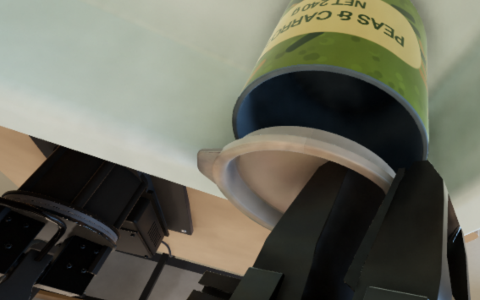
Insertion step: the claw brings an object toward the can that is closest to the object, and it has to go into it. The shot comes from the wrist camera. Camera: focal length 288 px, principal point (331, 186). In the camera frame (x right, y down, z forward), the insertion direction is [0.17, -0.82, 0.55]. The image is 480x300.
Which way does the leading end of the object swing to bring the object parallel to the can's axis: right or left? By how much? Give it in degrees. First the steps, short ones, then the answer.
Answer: Leading end at (317, 186)
10 mm back along its center line: (309, 211)
If it were straight, that would be at (311, 211)
The difference has a component of 1.8 px left
At about 3.07 px/mm, that's 1.8 / 3.07 = 0.6 mm
Its rear end leans asin(0.6 / 10) = 3° that way, so its leading end points right
=> 3 degrees left
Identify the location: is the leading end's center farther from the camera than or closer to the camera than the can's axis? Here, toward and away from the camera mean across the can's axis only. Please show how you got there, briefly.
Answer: Leading end at (317, 186), can at (327, 152)
Gap along the axis ≈ 7.0 mm
Pushed straight in, it lands at (321, 170)
Its miss has a component of 18.7 px farther from the camera
Scale that way ≈ 1.79 px/mm
Offset = 18.7 / 1.79 = 10.4 mm
=> Farther
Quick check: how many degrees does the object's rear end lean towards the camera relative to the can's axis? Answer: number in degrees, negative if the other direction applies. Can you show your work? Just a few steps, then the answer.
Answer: If it were straight, the object would be seen about 57° from end-on
It's seen about 59° from end-on
Its rear end leans 59 - 57 = 2° farther from the camera, so its leading end points closer to the camera
=> -2
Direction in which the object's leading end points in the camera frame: [0.23, -0.82, 0.53]
